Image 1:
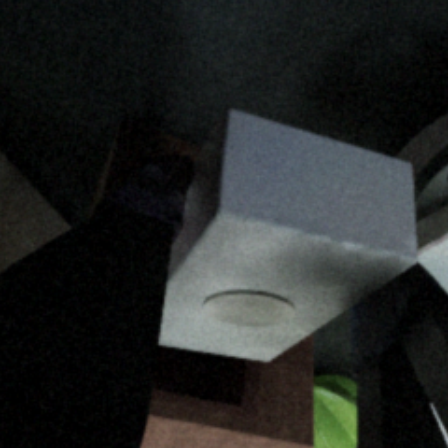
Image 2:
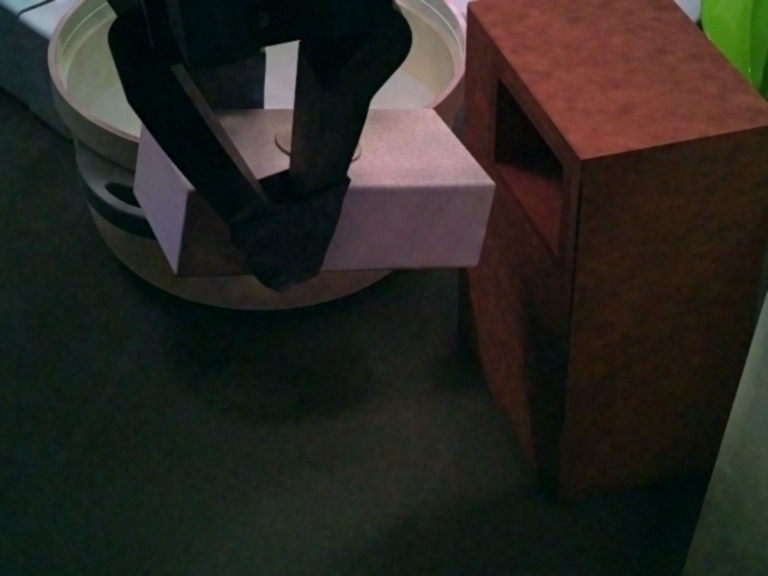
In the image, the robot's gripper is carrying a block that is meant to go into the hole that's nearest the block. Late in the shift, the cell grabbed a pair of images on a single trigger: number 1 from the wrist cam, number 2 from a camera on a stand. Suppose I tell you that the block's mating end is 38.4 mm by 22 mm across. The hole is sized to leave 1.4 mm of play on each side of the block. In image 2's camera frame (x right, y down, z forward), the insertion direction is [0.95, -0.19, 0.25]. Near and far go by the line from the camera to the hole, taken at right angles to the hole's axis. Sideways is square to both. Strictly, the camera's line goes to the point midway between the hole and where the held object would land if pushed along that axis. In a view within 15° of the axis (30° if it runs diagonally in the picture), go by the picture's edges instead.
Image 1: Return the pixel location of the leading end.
(204, 312)

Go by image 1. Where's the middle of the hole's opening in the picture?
(177, 351)

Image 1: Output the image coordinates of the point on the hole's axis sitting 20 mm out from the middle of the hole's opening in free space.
(202, 316)

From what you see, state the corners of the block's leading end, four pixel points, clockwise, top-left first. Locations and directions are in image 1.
(137, 260), (273, 287), (269, 363), (124, 340)

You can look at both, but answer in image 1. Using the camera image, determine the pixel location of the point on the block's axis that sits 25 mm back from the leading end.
(235, 279)

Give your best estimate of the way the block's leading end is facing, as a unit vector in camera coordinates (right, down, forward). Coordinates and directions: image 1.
[-0.43, 0.39, 0.81]

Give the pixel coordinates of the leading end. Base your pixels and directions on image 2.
(456, 186)

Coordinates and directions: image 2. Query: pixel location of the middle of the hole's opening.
(527, 164)

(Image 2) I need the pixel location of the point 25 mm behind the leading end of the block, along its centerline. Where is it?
(356, 188)

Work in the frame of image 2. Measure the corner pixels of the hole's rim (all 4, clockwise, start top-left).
(497, 75), (563, 166), (557, 256), (493, 161)

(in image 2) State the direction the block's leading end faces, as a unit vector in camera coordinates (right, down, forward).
[0.92, -0.04, 0.39]

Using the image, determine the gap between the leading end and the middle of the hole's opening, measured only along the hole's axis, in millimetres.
17.1

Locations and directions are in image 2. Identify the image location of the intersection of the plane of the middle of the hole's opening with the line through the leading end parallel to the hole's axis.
(524, 173)

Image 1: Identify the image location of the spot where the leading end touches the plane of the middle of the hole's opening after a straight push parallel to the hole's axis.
(183, 341)

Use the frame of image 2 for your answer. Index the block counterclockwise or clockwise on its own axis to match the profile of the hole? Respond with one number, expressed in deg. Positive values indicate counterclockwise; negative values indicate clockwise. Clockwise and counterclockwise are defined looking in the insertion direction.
-4

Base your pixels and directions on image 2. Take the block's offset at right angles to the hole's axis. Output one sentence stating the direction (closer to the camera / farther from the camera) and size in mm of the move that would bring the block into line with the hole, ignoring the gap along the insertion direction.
Move it 3.1 mm closer to the camera.

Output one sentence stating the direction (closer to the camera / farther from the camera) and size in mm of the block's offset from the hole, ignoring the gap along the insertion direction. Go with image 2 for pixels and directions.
The block is 3.1 mm farther from the camera.

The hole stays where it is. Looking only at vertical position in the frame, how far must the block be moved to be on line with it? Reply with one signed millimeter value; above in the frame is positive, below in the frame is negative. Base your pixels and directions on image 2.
+2.1 mm

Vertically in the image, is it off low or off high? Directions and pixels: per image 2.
Low

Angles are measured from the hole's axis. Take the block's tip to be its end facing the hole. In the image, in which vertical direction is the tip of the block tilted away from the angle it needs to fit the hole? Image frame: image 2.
Down

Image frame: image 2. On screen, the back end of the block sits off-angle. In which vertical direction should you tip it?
Down

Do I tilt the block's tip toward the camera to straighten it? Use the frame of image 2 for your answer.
Yes.

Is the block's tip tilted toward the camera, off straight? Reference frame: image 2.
No.

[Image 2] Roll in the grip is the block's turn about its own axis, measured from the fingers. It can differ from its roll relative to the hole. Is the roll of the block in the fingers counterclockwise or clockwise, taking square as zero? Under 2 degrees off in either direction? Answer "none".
Counterclockwise
